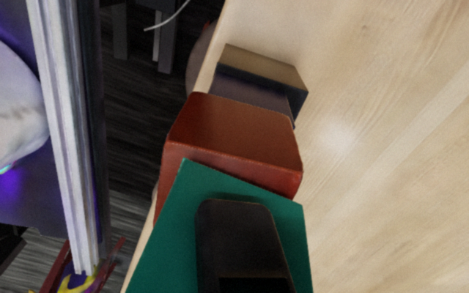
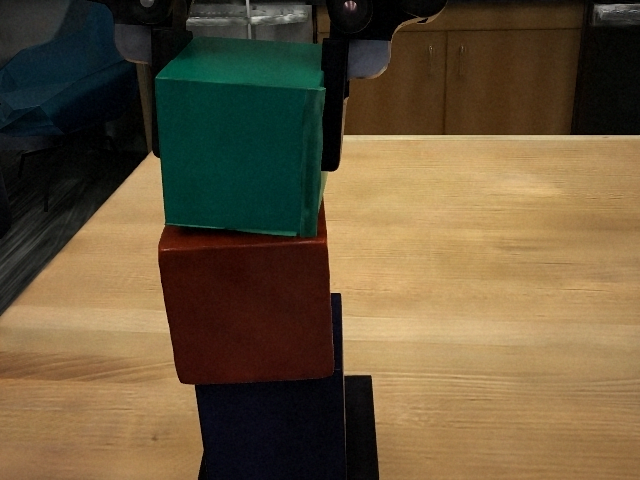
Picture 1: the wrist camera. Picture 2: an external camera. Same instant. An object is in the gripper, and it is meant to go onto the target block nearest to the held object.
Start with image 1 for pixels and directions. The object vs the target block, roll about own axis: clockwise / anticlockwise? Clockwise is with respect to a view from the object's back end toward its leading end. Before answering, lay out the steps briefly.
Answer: Across its leading end, its midline runs from [165, 197] to [274, 237]
Matched to the target block, that would run from [164, 202] to [277, 233]
So it's rolled about 8° clockwise
Final answer: clockwise

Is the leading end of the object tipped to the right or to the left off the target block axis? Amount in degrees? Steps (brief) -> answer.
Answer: Leading end at [221, 218]
10 mm back along its center line: [216, 240]
If it were straight, that would be at [218, 239]
The difference has a component of 1.9 px to the left
At about 2.82 px/mm, that's 1.9 / 2.82 = 0.7 mm
Its back end leans asin(0.7 / 10) = 4° that way, so its leading end points to the right
Final answer: 4° right

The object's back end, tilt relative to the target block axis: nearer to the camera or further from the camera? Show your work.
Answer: Leading end at [221, 218]
10 mm back along its center line: [216, 240]
If it were straight, that would be at [218, 239]
The difference has a component of 1.1 px further from the camera
At about 1.81 px/mm, that's 1.1 / 1.81 = 0.6 mm
Its back end leans asin(0.6 / 10) = 3° that way, so its leading end points nearer to the camera
Final answer: further

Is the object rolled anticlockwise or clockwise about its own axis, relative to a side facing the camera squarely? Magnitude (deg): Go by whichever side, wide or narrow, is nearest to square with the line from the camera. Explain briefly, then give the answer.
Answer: Across its leading end, its midline runs from [165, 197] to [274, 237]
Square to the camera, that would run from [163, 206] to [278, 230]
So it's rolled about 13° clockwise
Final answer: 13° clockwise

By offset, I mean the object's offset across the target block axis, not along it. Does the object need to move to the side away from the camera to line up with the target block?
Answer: No
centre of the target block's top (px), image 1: [220, 207]
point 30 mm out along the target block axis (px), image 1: [210, 283]
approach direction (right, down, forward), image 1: [0.05, -0.54, 0.84]
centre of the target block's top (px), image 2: [246, 208]
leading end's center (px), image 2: [253, 198]
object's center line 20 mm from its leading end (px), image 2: [252, 140]
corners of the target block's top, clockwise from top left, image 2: [178, 182], [322, 174], [328, 240], [153, 249]
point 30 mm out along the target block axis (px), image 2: [237, 117]
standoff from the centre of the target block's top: 2.8 mm
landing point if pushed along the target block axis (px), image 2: [253, 206]
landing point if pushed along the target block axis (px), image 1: [221, 212]
